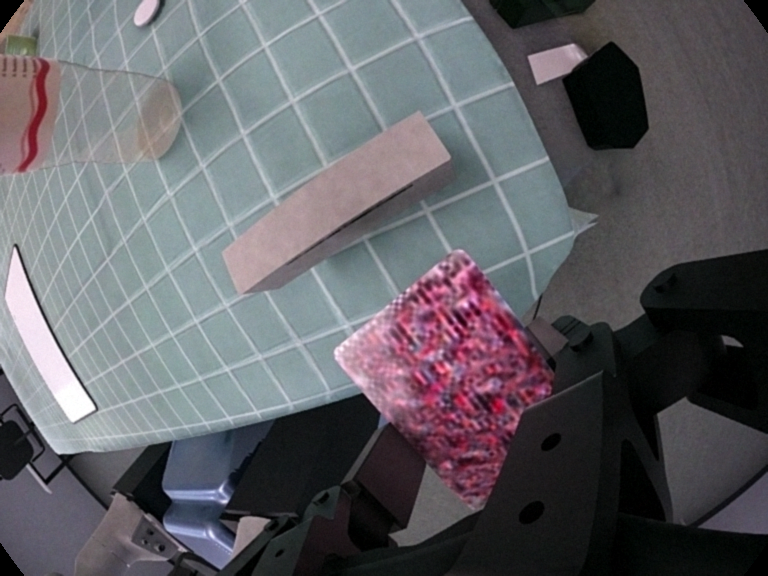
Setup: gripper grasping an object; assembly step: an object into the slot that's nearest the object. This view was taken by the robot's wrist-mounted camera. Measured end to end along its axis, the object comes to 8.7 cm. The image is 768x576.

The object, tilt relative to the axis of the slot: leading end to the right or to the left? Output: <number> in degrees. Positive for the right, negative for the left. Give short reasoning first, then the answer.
Leading end at [390, 303]
50 mm back along its center line: [483, 415]
If it were straight, that would be at [458, 432]
The difference has a component of 30.3 px to the right
At about 2.94 px/mm, that's 30.3 / 2.94 = 10.3 mm
Its back end leans asin(10.3 / 50) = 12° that way, so its leading end points to the left
So: -12
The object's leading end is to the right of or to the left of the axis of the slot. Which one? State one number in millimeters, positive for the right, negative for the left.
1.8
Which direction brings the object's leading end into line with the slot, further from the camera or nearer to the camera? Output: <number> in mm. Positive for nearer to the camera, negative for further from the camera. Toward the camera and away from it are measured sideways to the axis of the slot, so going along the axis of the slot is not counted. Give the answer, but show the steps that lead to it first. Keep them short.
Leading end at [390, 303], slot at [345, 226]
Gap along the axis ≈ 32.5 mm
Pushed straight in, it lands at [345, 216]
Its miss has a component of 9.3 px nearer to the camera
Scale that way ≈ 0.84 px/mm
Offset = 9.3 / 0.84 = 11.1 mm
So: -11.1
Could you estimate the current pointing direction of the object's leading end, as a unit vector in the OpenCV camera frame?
[-0.64, -0.77, 0.06]
